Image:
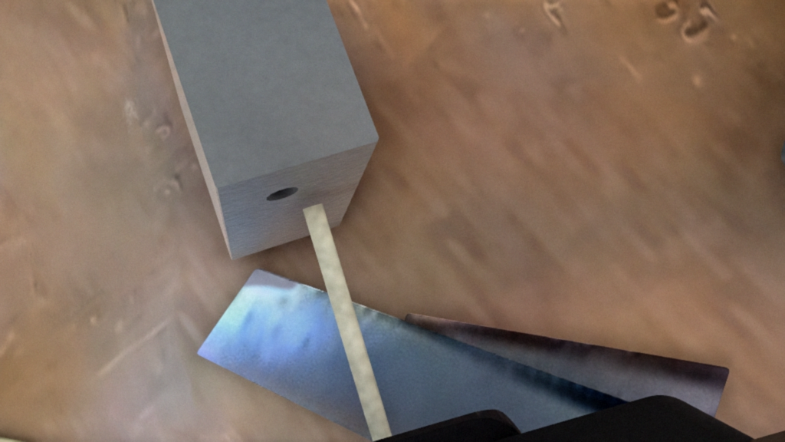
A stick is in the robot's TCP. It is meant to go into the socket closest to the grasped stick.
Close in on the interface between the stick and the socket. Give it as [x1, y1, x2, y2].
[220, 160, 380, 320]
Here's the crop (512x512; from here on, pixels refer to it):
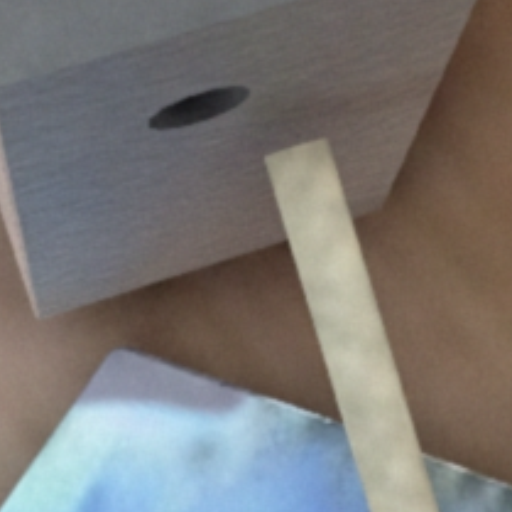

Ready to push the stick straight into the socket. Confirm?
No. Tilt the stick's back end 3° to the right and 10° toward the viewer, pivoting on its leading end. Move the stick 5.4 mm to the left and 10.1 mm toward the viewer. Then slide it straight in.
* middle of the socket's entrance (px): (199, 108)
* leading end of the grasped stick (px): (295, 147)
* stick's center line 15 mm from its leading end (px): (355, 346)
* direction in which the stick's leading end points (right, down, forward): [-0.29, -0.96, 0.00]
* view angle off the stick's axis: 87°
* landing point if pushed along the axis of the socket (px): (284, 117)
